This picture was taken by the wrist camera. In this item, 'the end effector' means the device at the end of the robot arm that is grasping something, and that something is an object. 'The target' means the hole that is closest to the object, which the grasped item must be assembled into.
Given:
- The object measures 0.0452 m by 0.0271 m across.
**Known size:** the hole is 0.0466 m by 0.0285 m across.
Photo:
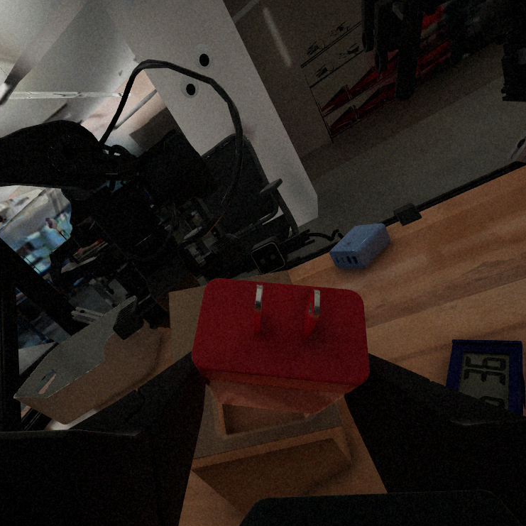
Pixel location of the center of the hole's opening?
[261, 397]
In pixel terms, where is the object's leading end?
[269, 376]
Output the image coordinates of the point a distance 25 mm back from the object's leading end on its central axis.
[273, 359]
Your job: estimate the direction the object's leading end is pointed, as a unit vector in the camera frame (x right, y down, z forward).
[0.01, 0.48, 0.88]
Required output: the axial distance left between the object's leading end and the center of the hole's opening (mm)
35.0
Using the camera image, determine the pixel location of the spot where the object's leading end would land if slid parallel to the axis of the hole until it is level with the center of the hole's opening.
[269, 399]
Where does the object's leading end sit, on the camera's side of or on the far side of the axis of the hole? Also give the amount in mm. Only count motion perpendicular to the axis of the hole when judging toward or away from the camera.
0.9 mm to the camera's side
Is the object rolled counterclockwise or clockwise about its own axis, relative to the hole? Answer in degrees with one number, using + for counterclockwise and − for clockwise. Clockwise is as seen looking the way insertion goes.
-17.3
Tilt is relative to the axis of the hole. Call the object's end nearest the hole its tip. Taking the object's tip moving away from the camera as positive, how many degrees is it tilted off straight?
6.5°
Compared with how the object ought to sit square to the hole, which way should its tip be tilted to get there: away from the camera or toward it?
Toward it
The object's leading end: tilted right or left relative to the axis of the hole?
Left
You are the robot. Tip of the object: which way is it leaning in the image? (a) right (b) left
b
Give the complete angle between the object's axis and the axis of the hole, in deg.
7.1
